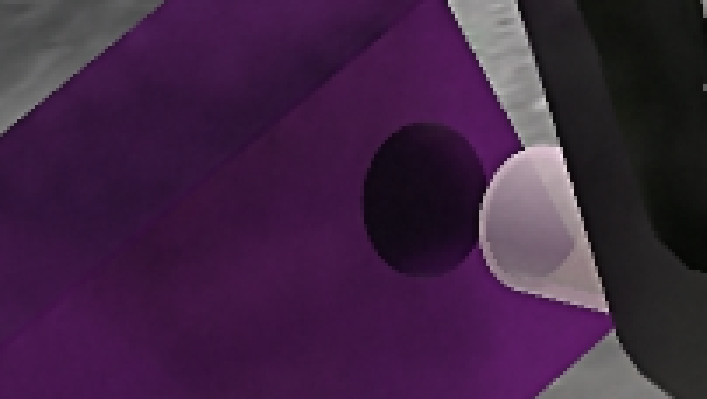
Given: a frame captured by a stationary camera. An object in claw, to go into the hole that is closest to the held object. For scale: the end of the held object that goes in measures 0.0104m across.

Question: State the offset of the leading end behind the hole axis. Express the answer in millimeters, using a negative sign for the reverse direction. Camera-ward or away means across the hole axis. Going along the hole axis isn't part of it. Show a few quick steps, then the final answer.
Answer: Leading end at [535, 217], hole at [425, 199]
Gap along the axis ≈ 8.5 mm
Pushed straight in, it lands at [461, 213]
Its miss has a component of 36.7 px away from the viewer
Scale that way ≈ 11.39 px/mm
Offset = 36.7 / 11.39 = 3.2 mm
Answer: 3.2
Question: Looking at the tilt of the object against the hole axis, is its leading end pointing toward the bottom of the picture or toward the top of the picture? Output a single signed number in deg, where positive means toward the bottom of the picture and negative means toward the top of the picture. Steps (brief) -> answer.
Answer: Leading end at [535, 217]
10 mm back along its center line: [629, 239]
If it were straight, that would be at [623, 223]
The difference has a component of 15.9 px toward the bottom of the picture
At about 14.55 px/mm, that's 15.9 / 14.55 = 1.1 mm
Its tail end leans asin(1.1 / 10) = 6° that way, so its leading end points toward the top of the picture
Answer: -6
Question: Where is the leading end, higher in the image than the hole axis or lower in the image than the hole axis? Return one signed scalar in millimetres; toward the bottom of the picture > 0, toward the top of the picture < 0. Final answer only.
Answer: 0.8
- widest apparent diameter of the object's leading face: 148 px
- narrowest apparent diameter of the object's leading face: 110 px
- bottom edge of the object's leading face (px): [525, 291]
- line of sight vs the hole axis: 37 degrees
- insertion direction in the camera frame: [-0.64, -0.01, 0.77]
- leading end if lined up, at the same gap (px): [498, 204]
